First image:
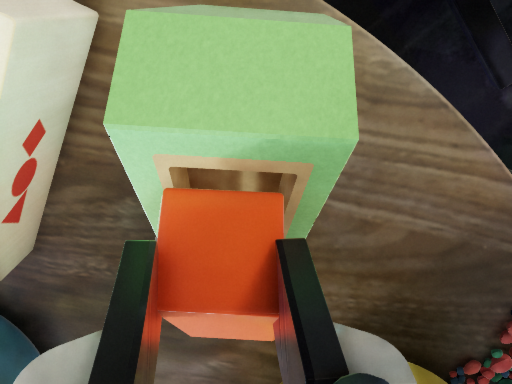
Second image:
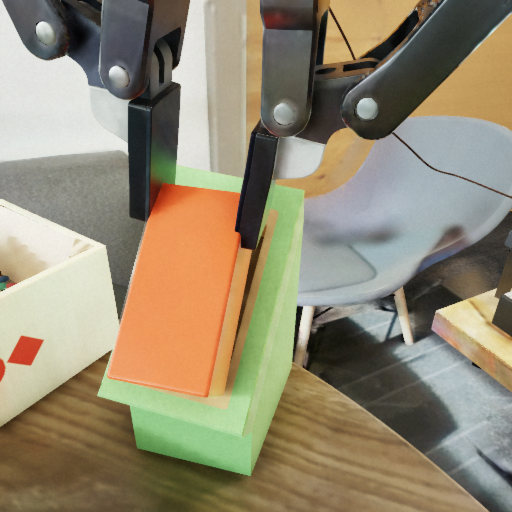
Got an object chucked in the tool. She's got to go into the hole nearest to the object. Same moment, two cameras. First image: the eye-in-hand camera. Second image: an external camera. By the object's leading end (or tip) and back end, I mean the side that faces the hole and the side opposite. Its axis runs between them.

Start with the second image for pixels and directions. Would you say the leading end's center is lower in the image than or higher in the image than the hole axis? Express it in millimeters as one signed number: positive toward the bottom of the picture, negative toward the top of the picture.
3.4

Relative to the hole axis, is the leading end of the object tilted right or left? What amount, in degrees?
Right, 1°

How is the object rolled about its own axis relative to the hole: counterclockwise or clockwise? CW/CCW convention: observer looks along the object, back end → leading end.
Counterclockwise
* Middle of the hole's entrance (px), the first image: (232,215)
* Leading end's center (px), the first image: (231,228)
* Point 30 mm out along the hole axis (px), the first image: (225,319)
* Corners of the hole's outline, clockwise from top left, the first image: (167,166), (298,173), (273,247), (188,243)
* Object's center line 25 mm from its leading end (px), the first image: (224,313)
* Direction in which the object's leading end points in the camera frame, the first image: [0.05, -0.92, 0.40]
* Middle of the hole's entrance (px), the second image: (205,292)
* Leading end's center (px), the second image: (200,300)
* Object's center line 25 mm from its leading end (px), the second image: (181,283)
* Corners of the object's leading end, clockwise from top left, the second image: (179,215), (257,226), (223,397), (139,380)
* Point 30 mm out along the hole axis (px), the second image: (185,270)
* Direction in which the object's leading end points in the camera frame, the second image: [0.11, 0.29, 0.95]
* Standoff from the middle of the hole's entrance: 2.9 mm
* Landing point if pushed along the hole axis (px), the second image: (202,302)
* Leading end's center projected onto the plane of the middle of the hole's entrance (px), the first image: (231,219)

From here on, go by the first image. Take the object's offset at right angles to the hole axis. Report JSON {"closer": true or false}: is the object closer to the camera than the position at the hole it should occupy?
{"closer": false}

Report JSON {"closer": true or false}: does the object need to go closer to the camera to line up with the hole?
{"closer": true}

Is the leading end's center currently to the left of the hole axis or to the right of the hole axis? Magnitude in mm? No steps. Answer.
Left, 0.1 mm
